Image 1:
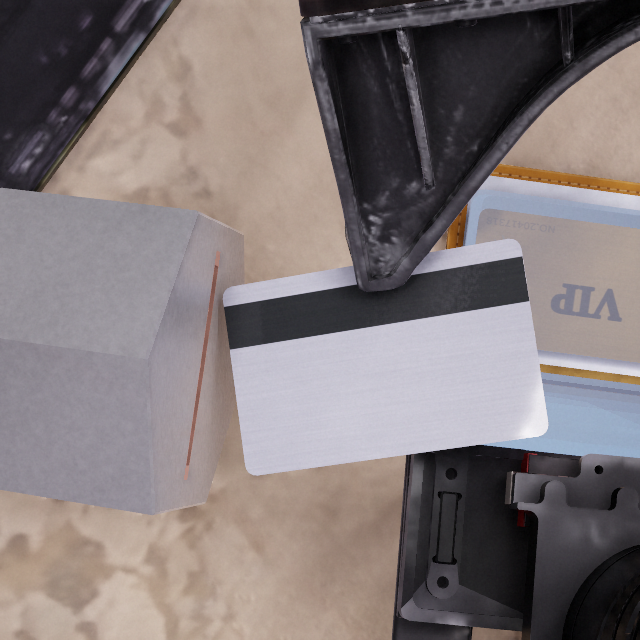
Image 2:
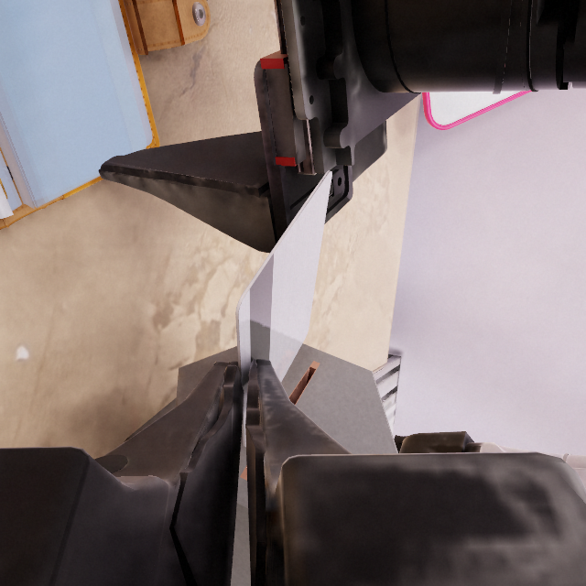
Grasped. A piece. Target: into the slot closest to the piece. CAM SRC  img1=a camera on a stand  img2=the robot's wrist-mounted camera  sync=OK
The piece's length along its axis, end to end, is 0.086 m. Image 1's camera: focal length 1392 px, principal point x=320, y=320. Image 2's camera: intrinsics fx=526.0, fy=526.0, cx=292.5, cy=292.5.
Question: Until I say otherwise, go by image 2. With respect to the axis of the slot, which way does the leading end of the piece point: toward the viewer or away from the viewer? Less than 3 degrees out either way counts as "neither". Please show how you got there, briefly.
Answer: If it were straight, the piece would be seen about 43° from end-on
It's seen about 27° from end-on
Its tail end leans 43 - 27 = 16° toward the viewer, so its leading end points away from the viewer
Answer: Away
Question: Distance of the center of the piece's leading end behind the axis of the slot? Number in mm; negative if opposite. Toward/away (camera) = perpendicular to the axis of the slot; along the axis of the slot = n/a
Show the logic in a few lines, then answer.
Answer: Image 2: leading end at x=278, y=386, slot at x=284, y=413
Image 1: leading end at x=234, y=382, slot at x=202, y=365
Let g be the gap along the axis, d the offset away from image 2's camera, and s the offset to the right in image 2
s ≈ -4.2 mm
In image 2 it looks 9.1 mm out along the axis: 0.65 g + 0.76 d + 0.01 s = 9.1
In image 1 it looks 9.6 mm out along the axis: 0.96 g + 0.09 d - 0.28 s = 9.6
Solving: g = 8.3 mm, d = 4.9 mm
Answer: 4.9
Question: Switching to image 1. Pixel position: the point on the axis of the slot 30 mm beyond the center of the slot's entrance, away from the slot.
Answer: x=305, y=379
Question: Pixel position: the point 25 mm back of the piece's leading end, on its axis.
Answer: x=318, y=368
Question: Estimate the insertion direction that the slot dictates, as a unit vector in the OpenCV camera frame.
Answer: [-0.97, -0.13, 0.22]
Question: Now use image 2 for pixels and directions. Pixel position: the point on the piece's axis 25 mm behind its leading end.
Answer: x=280, y=352
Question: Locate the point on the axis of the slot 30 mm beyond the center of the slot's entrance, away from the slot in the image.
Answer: x=295, y=356
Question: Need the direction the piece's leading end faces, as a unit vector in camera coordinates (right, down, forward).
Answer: [-0.06, 0.60, 0.79]
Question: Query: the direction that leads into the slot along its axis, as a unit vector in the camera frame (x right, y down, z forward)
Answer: [-0.14, 0.79, 0.60]
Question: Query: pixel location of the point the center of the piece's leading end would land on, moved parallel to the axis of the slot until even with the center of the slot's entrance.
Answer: x=275, y=401
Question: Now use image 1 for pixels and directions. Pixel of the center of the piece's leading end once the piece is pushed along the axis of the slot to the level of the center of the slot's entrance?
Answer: x=206, y=378
